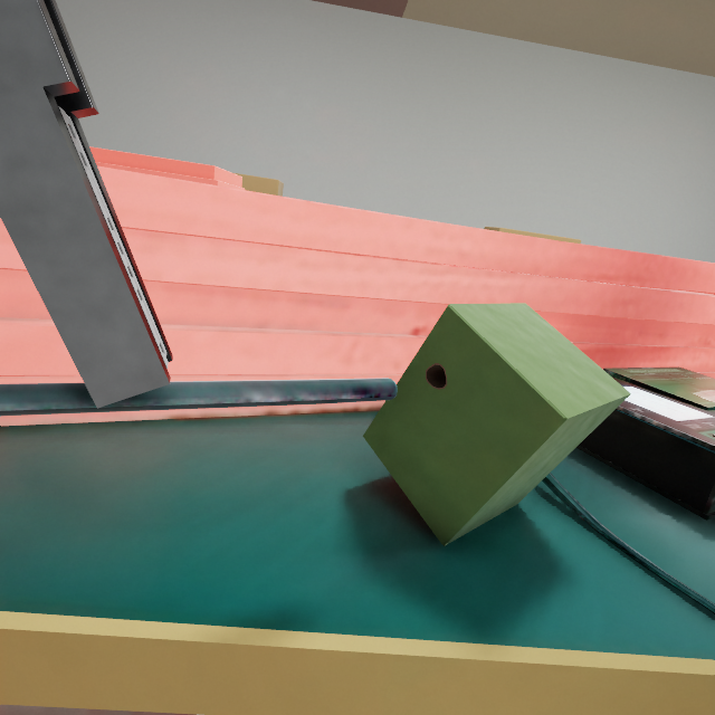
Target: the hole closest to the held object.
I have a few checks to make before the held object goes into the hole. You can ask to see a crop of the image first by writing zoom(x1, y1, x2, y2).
zoom(280, 260, 570, 550)
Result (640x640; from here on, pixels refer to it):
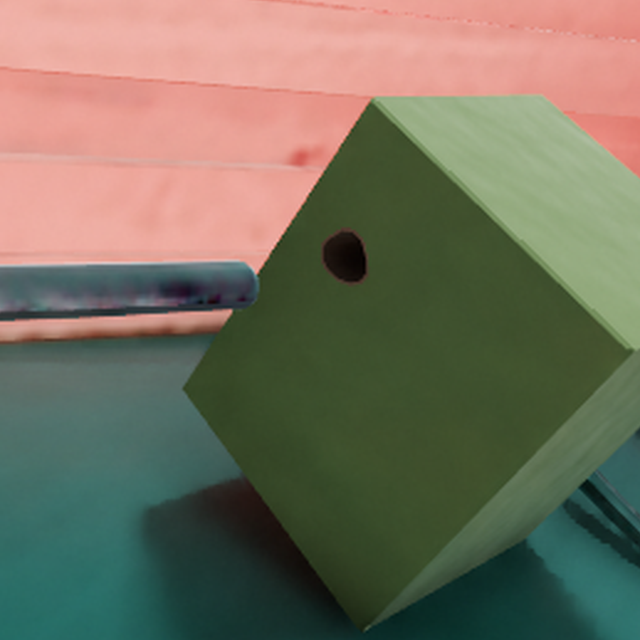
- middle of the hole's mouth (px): [344, 258]
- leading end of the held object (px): [249, 284]
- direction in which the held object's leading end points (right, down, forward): [0.84, 0.01, 0.54]
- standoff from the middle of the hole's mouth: 2.80 cm
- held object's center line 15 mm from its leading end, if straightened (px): [150, 303]
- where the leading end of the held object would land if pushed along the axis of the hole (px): [396, 257]
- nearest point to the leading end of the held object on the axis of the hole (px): [197, 285]
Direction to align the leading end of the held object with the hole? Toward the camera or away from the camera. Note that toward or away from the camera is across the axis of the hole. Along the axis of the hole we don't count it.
away
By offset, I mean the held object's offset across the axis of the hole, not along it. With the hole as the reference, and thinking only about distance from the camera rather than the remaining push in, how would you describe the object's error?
Closer to the camera than the target
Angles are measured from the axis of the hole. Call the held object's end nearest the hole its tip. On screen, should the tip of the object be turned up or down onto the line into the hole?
up
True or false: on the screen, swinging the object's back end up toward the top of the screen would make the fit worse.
True
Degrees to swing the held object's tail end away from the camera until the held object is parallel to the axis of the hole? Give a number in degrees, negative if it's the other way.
-10
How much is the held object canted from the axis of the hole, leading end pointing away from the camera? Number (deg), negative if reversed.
-10
